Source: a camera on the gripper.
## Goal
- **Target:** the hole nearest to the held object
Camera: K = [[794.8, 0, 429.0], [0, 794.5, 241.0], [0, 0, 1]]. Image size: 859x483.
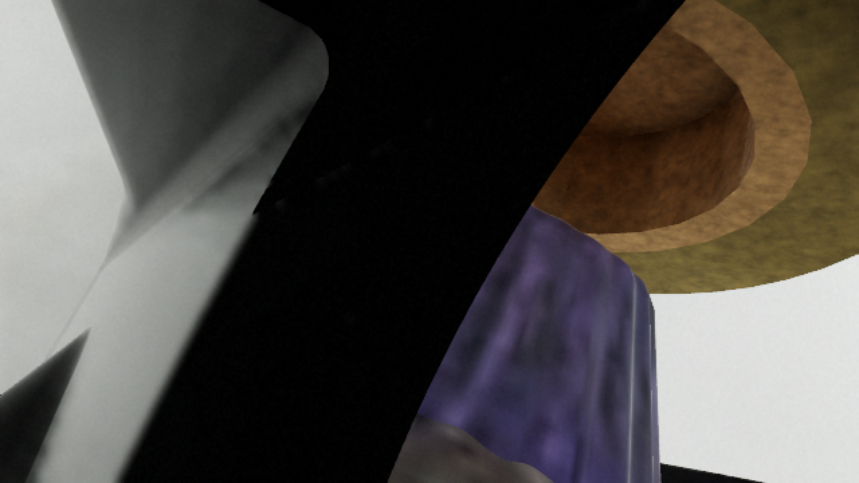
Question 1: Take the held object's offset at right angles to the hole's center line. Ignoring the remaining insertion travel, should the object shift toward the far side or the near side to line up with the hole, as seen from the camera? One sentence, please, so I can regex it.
It should shift toward the far side.
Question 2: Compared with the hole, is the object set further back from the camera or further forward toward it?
Further forward
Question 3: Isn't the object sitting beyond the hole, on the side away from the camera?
No
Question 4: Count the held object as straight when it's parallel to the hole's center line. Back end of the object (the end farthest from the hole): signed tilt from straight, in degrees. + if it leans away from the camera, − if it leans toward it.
12°
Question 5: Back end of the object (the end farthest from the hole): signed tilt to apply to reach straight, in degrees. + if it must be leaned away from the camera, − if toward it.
-12°
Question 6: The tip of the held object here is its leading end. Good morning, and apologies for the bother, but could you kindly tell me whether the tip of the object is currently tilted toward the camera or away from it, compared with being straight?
Toward
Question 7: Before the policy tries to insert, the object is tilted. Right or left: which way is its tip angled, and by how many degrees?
Right, 9 degrees
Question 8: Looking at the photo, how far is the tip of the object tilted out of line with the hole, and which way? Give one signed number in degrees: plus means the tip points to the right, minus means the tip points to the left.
9°
